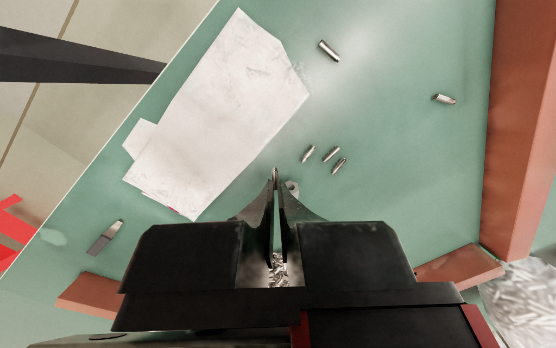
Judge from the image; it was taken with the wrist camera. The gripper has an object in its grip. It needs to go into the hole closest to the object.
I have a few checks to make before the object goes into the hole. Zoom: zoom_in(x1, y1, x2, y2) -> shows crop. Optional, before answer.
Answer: zoom_in(220, 130, 320, 230)
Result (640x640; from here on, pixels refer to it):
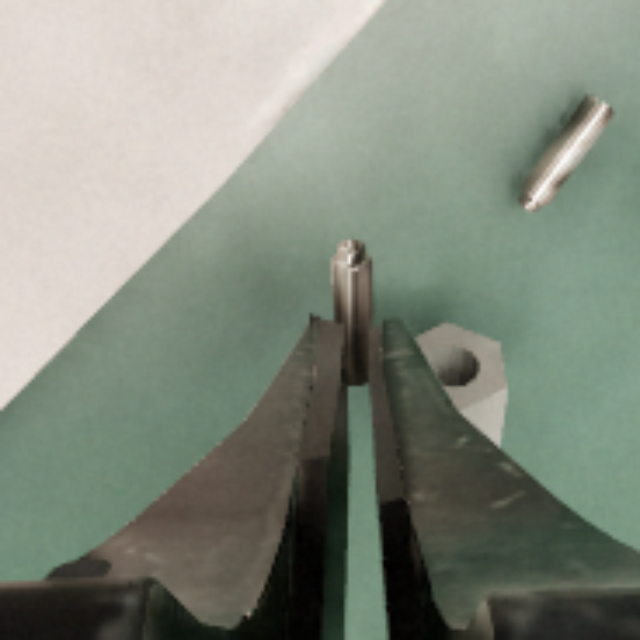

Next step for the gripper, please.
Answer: Swing the object's back end 2° to the right and 14° toward the viewer, pivoting on its leading end. Shift the object 14 mm to the right and 12 mm away from the viewer. Then push it straight in.

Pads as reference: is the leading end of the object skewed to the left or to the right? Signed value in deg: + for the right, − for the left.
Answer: 0

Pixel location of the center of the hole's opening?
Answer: x=451, y=365

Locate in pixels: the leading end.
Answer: x=355, y=375

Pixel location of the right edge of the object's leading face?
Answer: x=375, y=376

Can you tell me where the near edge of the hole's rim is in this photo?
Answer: x=451, y=387

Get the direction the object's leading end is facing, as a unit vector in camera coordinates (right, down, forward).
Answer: [0.02, 0.86, 0.50]

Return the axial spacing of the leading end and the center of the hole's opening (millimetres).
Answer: 11

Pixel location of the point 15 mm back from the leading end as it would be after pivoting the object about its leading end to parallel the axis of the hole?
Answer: x=355, y=301

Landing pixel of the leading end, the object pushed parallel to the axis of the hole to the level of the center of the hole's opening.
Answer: x=356, y=422

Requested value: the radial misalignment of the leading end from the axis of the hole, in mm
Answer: 18

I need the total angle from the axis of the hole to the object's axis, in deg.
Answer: 14
